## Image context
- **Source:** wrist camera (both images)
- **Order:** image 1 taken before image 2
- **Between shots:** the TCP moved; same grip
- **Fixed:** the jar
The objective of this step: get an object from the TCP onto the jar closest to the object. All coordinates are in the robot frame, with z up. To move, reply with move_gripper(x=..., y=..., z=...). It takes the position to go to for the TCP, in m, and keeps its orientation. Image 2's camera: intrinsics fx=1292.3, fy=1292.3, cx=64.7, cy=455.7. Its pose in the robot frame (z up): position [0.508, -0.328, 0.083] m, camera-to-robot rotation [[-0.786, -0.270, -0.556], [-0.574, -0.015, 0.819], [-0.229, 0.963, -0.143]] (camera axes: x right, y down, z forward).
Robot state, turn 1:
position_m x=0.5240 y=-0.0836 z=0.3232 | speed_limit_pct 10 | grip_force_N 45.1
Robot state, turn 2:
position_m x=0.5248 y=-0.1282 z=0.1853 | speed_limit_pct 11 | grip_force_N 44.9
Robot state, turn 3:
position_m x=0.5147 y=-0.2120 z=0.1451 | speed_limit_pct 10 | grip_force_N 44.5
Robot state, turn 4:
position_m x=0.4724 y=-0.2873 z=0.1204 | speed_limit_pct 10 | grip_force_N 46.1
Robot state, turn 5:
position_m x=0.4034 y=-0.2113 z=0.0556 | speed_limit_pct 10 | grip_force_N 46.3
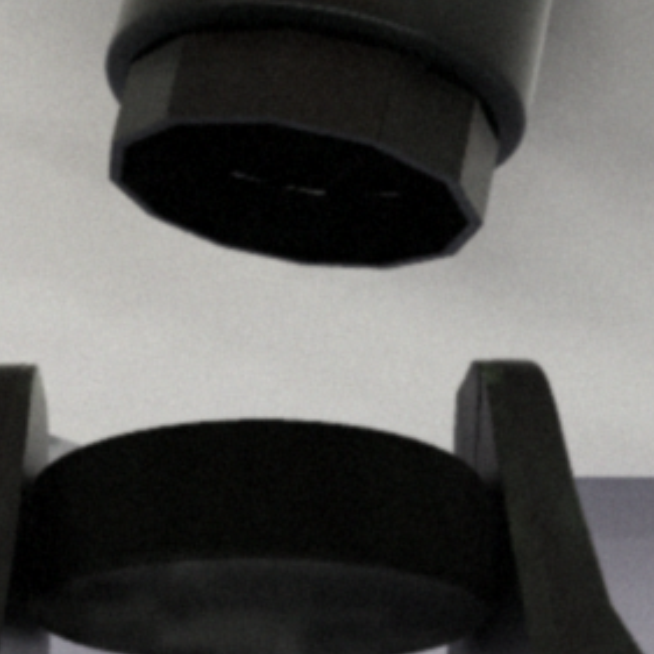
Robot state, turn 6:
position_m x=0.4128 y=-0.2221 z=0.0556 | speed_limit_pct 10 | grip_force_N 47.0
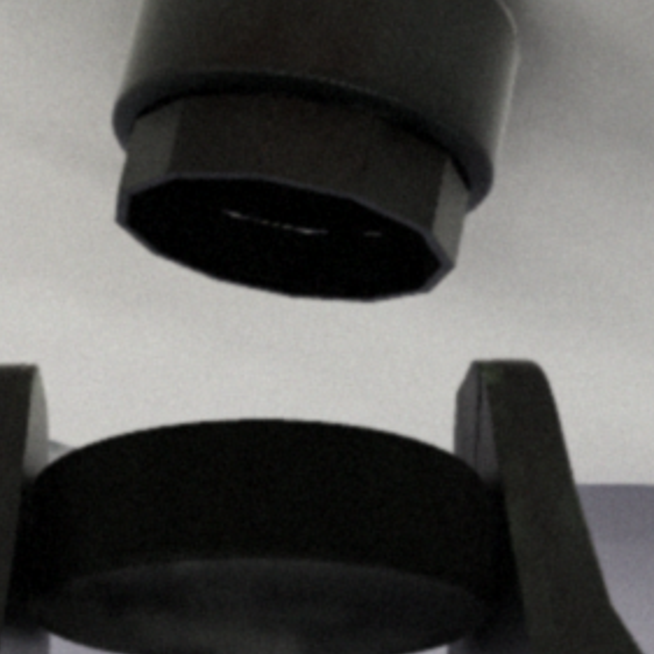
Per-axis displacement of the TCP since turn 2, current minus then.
x=-0.1120 y=-0.0939 z=-0.1297

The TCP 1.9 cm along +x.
move_gripper(x=0.4318, y=-0.2221, z=0.0556)
